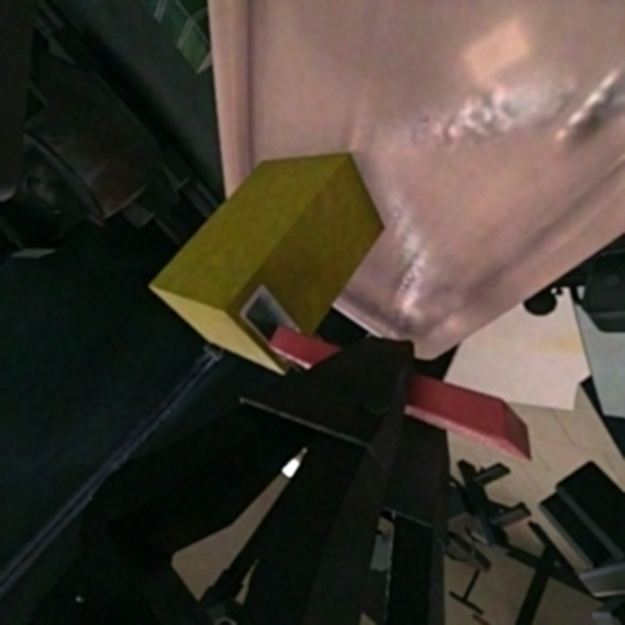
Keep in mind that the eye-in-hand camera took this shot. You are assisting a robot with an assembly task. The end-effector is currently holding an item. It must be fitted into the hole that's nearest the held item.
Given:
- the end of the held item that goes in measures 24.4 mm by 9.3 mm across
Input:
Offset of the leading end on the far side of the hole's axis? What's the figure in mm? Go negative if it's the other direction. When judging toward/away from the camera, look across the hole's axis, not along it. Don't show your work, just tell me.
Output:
5.1

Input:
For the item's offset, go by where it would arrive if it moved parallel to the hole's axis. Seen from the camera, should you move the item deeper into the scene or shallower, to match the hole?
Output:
Shallower

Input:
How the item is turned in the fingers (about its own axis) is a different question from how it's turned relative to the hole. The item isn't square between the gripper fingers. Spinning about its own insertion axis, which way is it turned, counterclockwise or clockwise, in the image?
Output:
counterclockwise

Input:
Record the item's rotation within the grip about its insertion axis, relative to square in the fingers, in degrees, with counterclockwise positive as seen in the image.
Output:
+18°

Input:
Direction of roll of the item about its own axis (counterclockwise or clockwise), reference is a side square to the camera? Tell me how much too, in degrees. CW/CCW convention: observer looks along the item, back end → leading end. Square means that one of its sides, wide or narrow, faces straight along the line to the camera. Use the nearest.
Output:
7 degrees clockwise

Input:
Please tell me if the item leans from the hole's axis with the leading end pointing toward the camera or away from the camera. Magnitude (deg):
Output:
1 degree away

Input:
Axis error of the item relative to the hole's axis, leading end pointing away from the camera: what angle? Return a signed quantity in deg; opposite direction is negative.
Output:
1

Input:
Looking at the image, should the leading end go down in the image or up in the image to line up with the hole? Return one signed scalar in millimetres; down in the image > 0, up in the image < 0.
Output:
-5.2

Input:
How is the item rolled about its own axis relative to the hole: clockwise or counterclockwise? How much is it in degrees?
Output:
13 degrees counterclockwise

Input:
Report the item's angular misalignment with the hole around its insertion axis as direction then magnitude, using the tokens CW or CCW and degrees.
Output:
CCW 13

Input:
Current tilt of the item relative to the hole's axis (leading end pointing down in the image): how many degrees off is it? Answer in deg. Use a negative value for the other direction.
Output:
0
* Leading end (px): [294, 347]
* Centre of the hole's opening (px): [274, 325]
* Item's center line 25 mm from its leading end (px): [346, 367]
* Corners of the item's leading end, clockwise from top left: [278, 323], [318, 349], [309, 369], [266, 345]
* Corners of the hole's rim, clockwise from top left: [263, 289], [300, 333], [283, 357], [243, 315]
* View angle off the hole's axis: 42 degrees
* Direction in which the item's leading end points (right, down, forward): [-0.69, -0.20, 0.69]

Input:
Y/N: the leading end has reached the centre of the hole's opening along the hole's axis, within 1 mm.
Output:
No
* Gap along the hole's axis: 8.7 mm
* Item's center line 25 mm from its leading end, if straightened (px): [347, 367]
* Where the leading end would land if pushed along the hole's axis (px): [278, 341]
